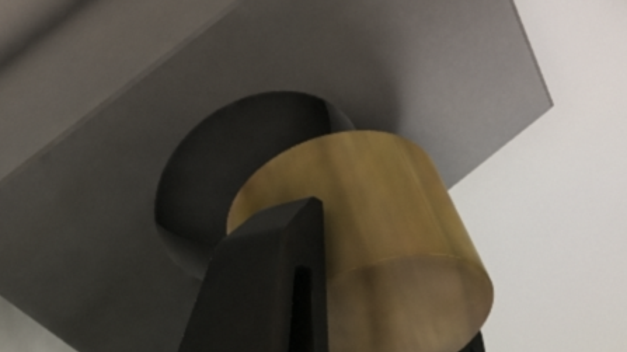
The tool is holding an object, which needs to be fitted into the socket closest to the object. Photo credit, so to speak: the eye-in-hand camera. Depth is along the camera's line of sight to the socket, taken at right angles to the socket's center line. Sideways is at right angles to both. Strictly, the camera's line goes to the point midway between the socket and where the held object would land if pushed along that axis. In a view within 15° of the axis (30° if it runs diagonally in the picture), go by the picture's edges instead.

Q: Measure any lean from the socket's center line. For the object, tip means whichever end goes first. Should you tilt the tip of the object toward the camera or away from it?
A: away
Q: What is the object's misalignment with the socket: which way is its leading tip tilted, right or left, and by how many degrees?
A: Right, 15 degrees
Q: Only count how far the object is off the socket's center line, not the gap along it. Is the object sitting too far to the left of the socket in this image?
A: No
